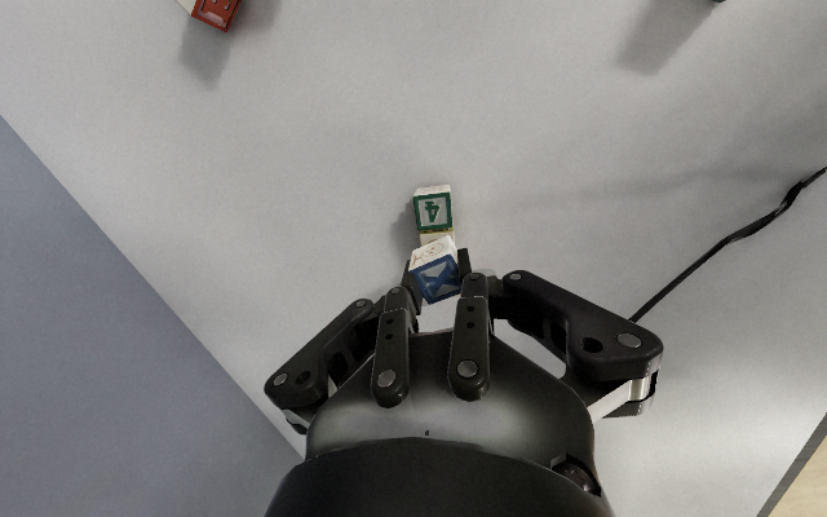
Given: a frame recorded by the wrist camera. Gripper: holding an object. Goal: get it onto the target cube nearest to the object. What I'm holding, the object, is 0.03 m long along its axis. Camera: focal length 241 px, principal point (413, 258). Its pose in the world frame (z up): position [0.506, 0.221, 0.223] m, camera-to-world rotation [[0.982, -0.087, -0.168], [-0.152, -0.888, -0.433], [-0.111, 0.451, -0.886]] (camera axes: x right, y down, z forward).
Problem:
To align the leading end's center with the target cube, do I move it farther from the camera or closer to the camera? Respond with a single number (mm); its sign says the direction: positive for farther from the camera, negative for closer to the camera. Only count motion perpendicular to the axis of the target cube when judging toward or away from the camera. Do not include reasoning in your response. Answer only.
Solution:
-0.1
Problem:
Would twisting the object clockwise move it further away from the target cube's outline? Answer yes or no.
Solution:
No
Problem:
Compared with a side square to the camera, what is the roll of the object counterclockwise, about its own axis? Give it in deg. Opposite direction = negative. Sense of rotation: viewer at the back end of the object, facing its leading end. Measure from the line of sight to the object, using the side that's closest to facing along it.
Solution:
27
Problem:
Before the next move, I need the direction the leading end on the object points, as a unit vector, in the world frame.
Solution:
[-0.01, 0.01, -1.00]
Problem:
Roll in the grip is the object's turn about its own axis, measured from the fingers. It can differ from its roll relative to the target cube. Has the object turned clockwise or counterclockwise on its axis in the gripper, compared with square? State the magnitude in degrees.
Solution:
counterclockwise, 13°
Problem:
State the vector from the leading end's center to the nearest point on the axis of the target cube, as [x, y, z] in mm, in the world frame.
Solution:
[-2.3, 0.5, 0.0]
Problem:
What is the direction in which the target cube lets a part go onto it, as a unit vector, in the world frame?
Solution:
[0.00, 0.00, -1.00]
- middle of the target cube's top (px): (437, 241)
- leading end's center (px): (439, 258)
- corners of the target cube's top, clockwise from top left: (418, 234), (453, 230), (455, 248), (421, 251)
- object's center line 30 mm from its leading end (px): (438, 281)
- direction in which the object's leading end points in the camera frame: [0.10, -0.46, 0.88]
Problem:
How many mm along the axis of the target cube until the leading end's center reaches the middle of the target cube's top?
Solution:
Unclear from this far: about 24 to 46 mm. A closer look would settle it.
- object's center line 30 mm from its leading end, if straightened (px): (438, 280)
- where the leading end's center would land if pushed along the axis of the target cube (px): (439, 241)
